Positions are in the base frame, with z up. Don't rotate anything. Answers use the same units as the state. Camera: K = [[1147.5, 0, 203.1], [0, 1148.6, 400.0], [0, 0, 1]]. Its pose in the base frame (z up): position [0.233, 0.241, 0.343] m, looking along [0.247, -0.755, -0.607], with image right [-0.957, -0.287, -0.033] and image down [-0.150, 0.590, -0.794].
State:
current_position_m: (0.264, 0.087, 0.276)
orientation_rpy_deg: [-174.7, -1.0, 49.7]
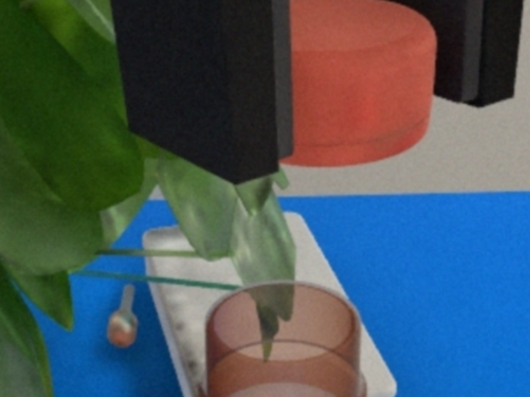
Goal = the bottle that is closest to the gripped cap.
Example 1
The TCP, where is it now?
(0.264, 0.087, 0.276)

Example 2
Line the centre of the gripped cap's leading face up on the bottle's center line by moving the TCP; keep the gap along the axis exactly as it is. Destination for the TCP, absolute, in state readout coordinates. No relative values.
(0.269, 0.089, 0.276)
